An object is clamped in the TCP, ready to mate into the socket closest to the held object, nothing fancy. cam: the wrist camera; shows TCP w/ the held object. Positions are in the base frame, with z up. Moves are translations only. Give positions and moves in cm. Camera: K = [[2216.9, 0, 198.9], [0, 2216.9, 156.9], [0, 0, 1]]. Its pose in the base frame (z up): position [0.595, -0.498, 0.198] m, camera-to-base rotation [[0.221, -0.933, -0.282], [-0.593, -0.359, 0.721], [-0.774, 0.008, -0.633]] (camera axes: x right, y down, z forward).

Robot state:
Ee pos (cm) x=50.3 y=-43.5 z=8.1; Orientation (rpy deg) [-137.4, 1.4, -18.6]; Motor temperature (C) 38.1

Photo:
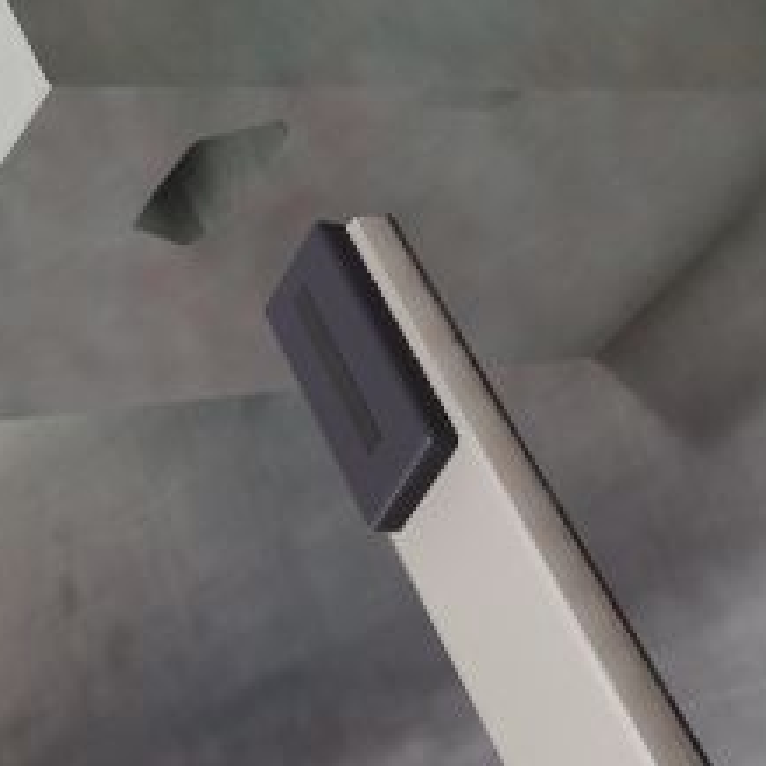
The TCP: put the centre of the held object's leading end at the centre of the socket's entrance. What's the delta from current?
x=0.3 y=1.5 z=0.4
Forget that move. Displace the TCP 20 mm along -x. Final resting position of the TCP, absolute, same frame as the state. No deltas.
x=48.3 y=-43.5 z=8.1
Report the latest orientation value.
[-137.4, 1.4, -18.6]
